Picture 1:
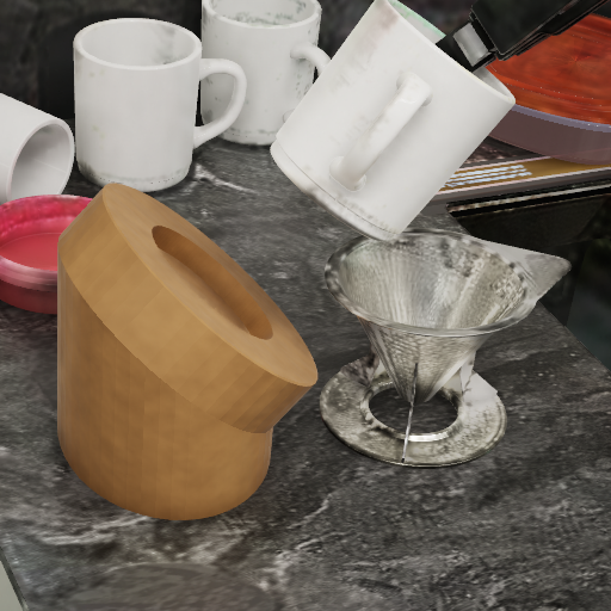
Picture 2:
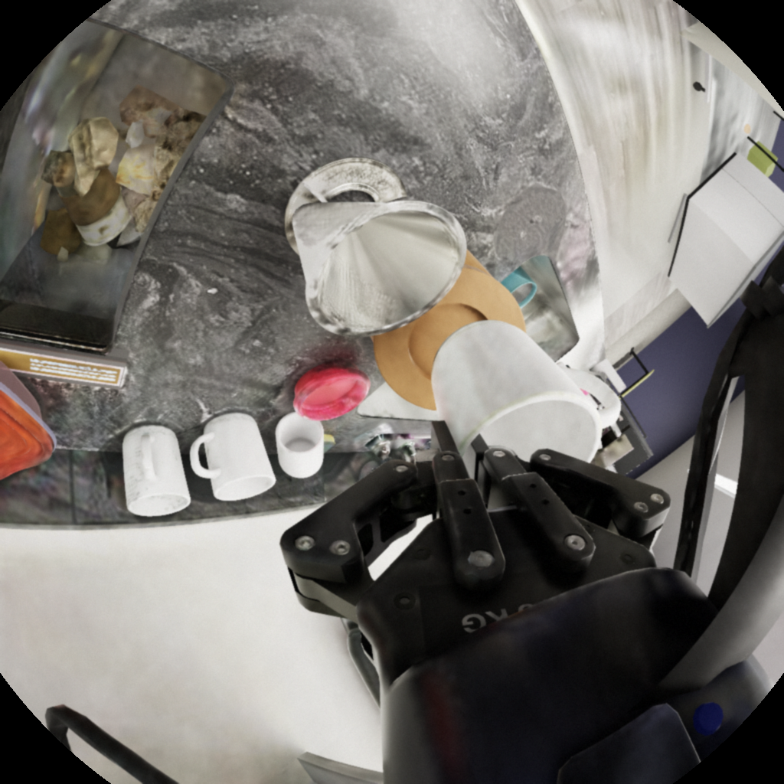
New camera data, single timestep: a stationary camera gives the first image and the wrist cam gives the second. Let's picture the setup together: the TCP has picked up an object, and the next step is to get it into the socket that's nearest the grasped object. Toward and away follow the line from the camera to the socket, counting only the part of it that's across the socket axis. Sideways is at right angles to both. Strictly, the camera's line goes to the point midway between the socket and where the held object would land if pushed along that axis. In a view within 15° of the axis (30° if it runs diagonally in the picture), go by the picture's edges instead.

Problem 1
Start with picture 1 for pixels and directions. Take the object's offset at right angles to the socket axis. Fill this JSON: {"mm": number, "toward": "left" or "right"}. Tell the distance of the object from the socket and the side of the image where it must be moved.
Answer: {"mm": 12.1, "toward": "left"}

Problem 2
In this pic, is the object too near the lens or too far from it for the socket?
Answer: Too near

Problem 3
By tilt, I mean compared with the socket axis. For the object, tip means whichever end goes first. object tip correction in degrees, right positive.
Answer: -5.1

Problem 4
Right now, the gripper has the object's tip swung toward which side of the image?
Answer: Right

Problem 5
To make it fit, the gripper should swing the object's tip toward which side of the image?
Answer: Left

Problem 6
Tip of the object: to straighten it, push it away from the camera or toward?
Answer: Toward

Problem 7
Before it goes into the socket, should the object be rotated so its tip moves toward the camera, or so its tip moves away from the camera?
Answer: It should be rotated so its tip moves toward the camera.
